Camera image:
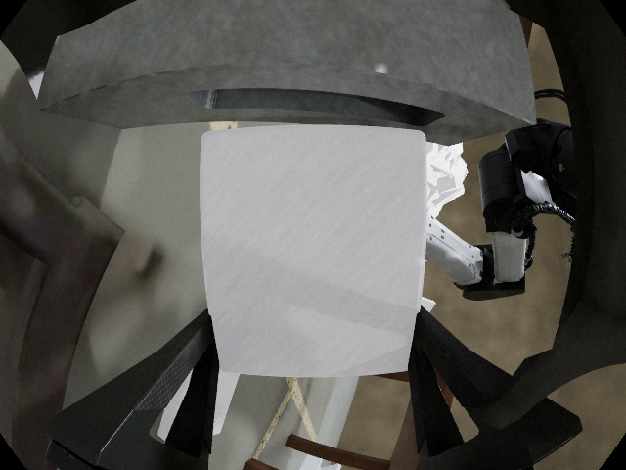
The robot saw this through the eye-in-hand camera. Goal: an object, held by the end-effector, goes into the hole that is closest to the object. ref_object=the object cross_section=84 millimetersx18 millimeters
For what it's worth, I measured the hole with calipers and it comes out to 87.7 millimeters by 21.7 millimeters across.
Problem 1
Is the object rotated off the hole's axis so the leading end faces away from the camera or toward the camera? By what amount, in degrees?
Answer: 3.5° away

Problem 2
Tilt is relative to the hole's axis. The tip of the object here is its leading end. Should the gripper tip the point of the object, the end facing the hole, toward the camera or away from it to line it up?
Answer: Toward the camera

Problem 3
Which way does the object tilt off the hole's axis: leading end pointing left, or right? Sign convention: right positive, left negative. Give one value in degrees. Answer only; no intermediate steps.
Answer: -5.3

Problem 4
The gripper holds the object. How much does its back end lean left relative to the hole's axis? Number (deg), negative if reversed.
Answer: -5.3

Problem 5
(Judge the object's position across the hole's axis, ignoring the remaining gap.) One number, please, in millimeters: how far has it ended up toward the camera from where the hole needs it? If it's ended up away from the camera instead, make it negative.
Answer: -10.2 mm

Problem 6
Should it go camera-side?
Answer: Yes.

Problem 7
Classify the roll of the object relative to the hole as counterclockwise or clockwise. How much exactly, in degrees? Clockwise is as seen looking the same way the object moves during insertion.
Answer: 0.4° counterclockwise

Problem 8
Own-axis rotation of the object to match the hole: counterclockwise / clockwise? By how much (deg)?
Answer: 0.4° clockwise
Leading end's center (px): (313, 129)
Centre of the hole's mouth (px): (315, 102)
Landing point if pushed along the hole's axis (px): (315, 110)
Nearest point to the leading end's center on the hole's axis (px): (313, 123)
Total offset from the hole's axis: 10.2 mm
